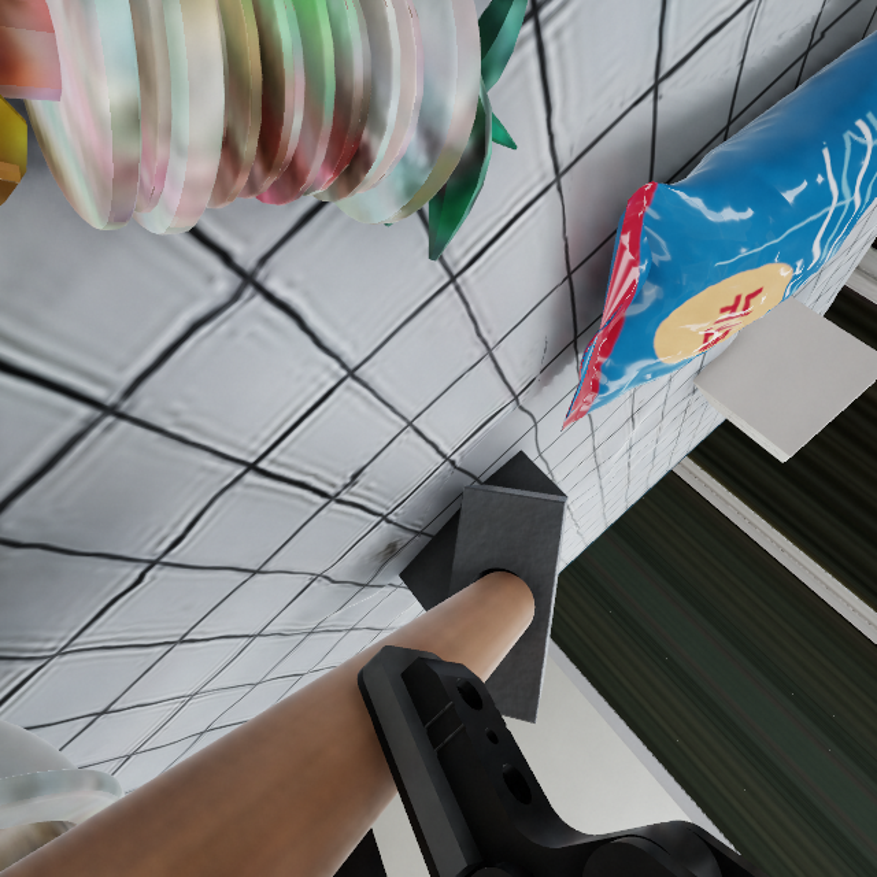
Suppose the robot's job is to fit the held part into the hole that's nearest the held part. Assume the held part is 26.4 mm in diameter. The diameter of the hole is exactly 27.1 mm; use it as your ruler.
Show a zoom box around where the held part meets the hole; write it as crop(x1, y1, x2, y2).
crop(420, 540, 570, 690)
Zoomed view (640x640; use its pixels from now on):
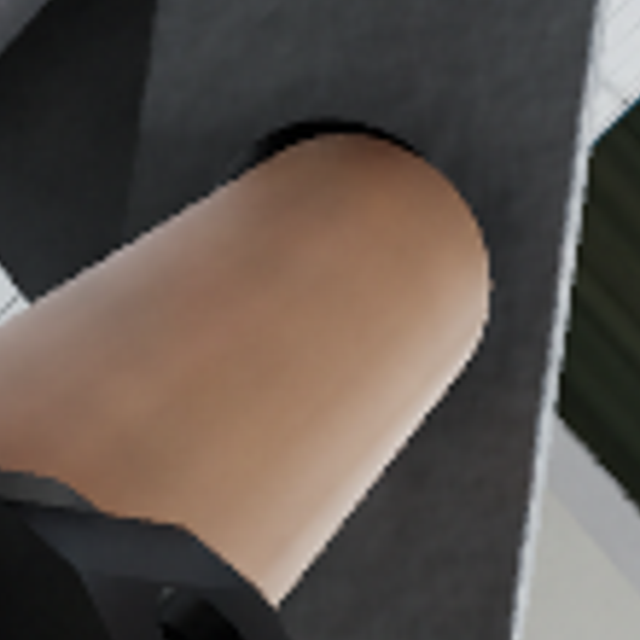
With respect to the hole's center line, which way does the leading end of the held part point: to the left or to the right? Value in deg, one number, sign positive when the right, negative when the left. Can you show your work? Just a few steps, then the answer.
Leading end at [355, 271]
50 mm back along its center line: [202, 407]
If it were straight, that would be at [266, 415]
The difference has a component of 64.8 px to the left
At about 12.88 px/mm, that's 64.8 / 12.88 = 5.0 mm
Its back end leans asin(5.0 / 50) = 6° that way, so its leading end points to the right
Answer: 6
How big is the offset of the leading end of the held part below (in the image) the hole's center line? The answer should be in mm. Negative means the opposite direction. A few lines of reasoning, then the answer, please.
Leading end at [355, 271], hole at [335, 257]
Gap along the axis ≈ 4.9 mm
Pushed straight in, it lands at [362, 260]
Its miss has a component of 1.0 px toward the bottom of the picture
Scale that way ≈ 10.29 px/mm
Offset = 1.0 / 10.29 = 0.1 mm
Answer: 0.1
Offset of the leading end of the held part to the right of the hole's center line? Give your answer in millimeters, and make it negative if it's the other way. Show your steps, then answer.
Leading end at [355, 271], hole at [335, 257]
Gap along the axis ≈ 4.9 mm
Pushed straight in, it lands at [362, 260]
Its miss has a component of 27.4 px to the right
Scale that way ≈ 10.1 px/mm
Offset = 27.4 / 10.1 = 2.7 mm
Answer: 2.7
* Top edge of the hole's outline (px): [334, 118]
